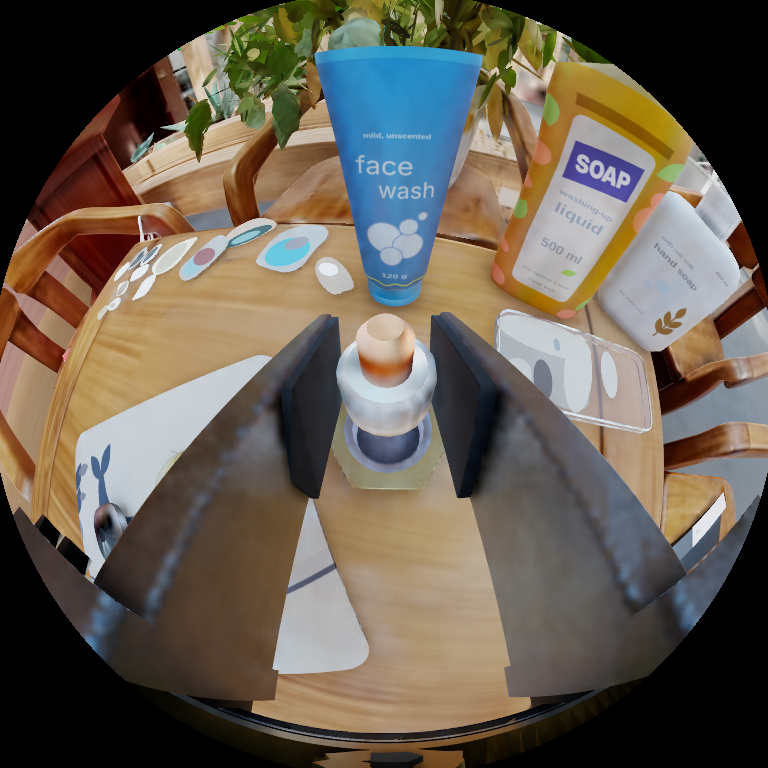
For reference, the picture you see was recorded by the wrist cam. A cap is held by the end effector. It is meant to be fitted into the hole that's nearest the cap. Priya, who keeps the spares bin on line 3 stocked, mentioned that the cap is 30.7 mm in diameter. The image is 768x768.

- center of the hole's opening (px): (387, 428)
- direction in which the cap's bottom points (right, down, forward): [0.03, 0.51, 0.86]

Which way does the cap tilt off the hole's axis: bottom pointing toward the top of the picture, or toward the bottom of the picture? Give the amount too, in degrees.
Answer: 9° down

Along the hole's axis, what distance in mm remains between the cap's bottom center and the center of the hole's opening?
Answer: Unclear from nearly end-on: roughly 29 to 42 mm. A look from the side would help.

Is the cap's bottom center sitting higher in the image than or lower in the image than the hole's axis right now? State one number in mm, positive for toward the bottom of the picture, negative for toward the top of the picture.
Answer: -5.2
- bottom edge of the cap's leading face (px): (387, 436)
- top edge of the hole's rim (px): (387, 394)
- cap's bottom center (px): (387, 395)
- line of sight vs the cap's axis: 28°
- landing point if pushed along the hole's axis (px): (388, 417)
